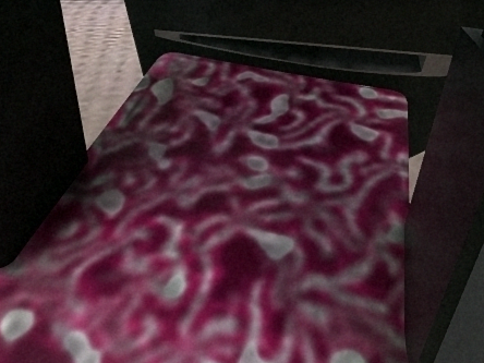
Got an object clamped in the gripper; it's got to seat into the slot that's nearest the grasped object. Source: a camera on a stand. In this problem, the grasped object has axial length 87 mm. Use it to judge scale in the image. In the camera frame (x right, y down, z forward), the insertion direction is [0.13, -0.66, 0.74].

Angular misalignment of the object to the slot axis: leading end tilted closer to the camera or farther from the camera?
Closer

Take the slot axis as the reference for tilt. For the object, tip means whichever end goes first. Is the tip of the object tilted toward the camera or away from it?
toward

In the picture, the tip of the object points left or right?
right

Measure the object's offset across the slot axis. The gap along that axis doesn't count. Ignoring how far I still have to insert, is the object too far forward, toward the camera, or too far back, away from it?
It's too far forward.

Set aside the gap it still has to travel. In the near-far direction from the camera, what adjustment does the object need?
Move it farther from the camera.

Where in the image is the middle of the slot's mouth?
[298, 54]

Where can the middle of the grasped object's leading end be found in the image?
[281, 71]

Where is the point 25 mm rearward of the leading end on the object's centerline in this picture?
[252, 152]

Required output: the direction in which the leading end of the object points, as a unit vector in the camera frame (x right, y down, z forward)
[0.20, -0.68, 0.70]

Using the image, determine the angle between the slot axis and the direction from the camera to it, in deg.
34

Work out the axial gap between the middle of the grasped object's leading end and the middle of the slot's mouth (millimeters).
12

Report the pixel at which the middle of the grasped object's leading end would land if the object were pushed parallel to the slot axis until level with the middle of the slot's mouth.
[289, 45]

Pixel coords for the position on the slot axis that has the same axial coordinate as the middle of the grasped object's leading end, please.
[292, 81]

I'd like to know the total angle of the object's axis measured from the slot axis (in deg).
5
